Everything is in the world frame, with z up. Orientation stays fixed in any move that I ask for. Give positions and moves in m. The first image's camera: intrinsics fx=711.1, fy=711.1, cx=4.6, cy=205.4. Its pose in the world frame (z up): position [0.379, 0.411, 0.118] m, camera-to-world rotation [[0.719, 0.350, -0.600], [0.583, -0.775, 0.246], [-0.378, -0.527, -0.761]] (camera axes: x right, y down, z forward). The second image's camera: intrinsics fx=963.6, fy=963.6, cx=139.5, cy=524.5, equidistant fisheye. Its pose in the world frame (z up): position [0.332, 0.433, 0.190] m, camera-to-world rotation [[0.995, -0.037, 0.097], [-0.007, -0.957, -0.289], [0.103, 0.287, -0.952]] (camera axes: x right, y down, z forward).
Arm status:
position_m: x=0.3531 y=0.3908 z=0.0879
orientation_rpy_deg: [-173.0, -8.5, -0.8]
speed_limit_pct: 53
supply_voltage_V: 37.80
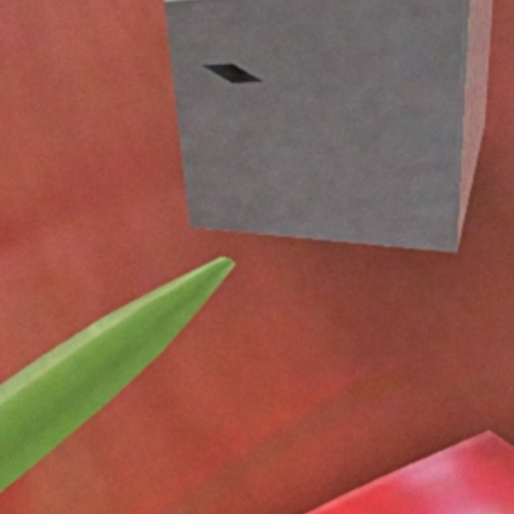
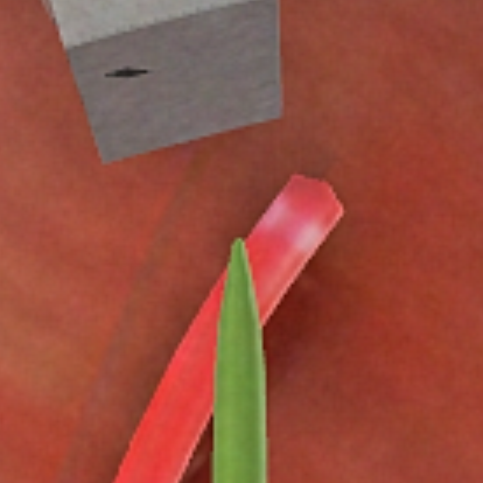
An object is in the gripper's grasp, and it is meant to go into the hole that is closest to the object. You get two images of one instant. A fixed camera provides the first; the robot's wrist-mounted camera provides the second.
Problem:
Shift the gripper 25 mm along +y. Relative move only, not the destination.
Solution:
x=0.0000 y=0.0250 z=0.0000
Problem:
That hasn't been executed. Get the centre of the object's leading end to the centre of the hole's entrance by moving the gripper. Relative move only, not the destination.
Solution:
x=-0.0139 y=0.0235 z=-0.0073
